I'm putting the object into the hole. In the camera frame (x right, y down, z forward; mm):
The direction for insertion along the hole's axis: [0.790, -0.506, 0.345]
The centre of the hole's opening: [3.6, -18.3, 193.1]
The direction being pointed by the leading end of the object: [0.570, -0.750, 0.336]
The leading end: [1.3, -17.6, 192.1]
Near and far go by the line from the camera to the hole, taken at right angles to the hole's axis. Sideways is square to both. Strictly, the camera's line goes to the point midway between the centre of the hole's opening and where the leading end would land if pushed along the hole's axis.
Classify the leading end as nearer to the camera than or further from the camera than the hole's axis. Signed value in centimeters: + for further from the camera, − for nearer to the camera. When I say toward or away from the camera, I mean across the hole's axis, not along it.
-0.01
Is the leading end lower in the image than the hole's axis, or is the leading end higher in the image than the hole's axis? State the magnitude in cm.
Higher, 0.07 cm
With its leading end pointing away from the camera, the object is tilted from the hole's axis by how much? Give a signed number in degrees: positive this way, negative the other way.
2.1
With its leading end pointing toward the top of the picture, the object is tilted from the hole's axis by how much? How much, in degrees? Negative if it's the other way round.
18.8
